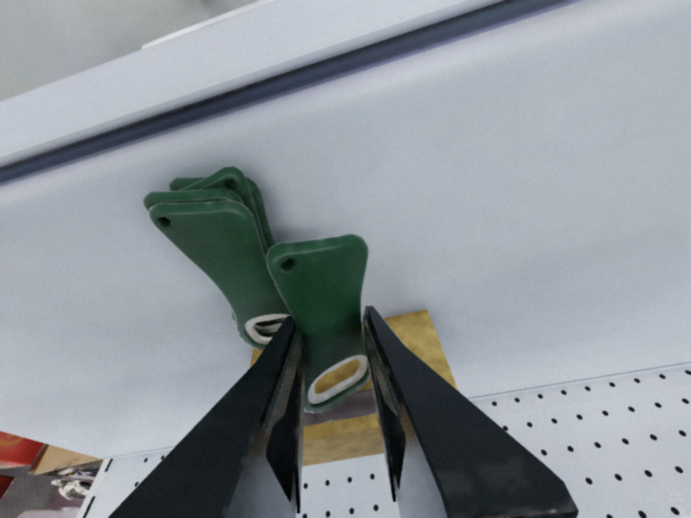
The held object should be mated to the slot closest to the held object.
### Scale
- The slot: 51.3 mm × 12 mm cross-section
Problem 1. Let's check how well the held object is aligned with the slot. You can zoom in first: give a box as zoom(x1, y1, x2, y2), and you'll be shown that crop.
zoom(100, 170, 420, 490)
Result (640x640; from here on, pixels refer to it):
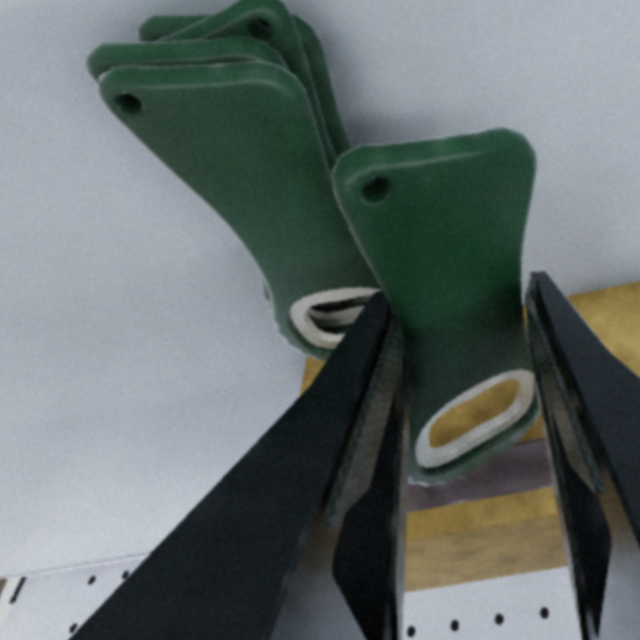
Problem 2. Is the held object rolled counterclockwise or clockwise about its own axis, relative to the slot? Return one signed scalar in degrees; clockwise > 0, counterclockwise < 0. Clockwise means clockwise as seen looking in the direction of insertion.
-25.6
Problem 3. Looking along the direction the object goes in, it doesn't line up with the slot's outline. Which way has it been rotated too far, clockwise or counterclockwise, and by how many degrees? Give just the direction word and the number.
counterclockwise 25.6
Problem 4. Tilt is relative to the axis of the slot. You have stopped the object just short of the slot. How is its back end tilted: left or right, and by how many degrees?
Right, 9.2°
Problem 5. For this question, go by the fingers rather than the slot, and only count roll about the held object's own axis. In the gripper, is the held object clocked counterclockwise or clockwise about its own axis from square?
counterclockwise
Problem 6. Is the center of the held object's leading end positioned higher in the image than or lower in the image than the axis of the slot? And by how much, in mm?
1 mm higher
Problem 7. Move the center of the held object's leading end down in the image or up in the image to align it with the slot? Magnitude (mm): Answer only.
1 mm down
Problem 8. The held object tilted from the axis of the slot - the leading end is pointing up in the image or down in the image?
down
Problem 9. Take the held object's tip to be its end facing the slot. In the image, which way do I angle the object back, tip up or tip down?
Tip up
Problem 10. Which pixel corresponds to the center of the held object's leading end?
[481, 459]
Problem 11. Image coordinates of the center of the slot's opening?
[487, 472]
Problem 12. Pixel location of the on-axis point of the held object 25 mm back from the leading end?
[473, 411]
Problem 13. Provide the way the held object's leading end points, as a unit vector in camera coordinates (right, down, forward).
[0.07, 0.79, 0.61]
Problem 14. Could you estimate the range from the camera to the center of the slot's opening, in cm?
17.9 cm
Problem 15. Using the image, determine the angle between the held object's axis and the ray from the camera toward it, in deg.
25.7
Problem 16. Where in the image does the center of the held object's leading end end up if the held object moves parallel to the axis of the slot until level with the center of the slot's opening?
[488, 469]
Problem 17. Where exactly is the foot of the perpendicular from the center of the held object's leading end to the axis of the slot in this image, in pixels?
[481, 461]
